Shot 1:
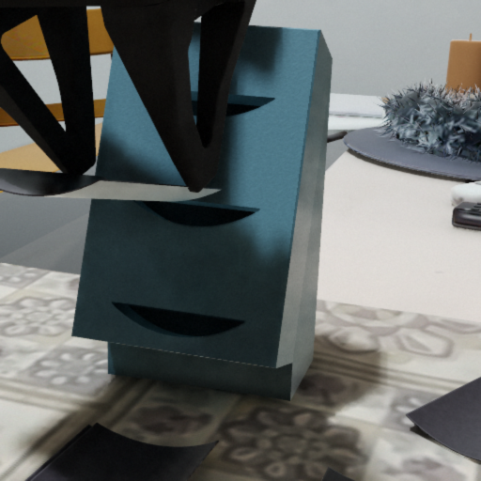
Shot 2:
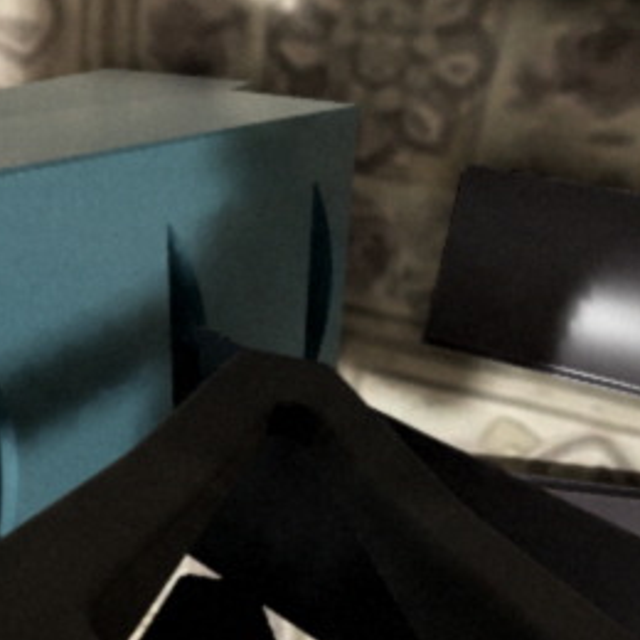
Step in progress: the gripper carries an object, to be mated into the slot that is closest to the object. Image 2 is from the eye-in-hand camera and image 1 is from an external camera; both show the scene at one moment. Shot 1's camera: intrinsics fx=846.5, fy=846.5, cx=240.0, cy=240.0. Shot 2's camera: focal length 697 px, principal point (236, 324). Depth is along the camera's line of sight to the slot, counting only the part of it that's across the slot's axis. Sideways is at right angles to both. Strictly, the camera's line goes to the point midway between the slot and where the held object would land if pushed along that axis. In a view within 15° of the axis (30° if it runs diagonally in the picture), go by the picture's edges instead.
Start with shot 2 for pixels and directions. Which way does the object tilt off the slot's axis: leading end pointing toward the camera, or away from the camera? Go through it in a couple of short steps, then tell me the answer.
If it were straight, the object would be seen about 54° from end-on
It's seen about 65° from end-on
Its tail end leans 65 - 54 = 11° away from the camera, so its leading end points toward the camera
So: toward
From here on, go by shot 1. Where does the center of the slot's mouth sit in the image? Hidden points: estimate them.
(190, 213)
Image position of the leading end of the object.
(159, 191)
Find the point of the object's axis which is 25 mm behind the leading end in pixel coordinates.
(125, 189)
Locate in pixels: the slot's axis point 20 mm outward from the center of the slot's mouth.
(174, 206)
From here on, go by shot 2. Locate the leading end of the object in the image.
(188, 432)
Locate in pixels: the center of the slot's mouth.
(190, 355)
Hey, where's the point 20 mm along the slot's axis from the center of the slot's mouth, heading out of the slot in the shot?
(273, 392)
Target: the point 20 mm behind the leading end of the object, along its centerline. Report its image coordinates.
(281, 485)
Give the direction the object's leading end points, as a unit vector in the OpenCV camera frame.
[-0.82, -0.39, 0.42]
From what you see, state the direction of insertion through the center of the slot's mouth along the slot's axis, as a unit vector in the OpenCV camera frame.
[-0.75, -0.29, 0.59]
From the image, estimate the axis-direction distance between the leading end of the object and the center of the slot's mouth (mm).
5.6 mm
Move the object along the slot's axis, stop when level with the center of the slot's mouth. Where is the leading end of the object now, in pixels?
(167, 421)
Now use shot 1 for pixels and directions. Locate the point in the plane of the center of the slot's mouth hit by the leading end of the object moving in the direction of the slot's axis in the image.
(164, 193)
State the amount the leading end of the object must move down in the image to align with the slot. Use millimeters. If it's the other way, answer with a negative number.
3.0
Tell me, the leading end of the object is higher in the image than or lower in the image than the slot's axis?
higher
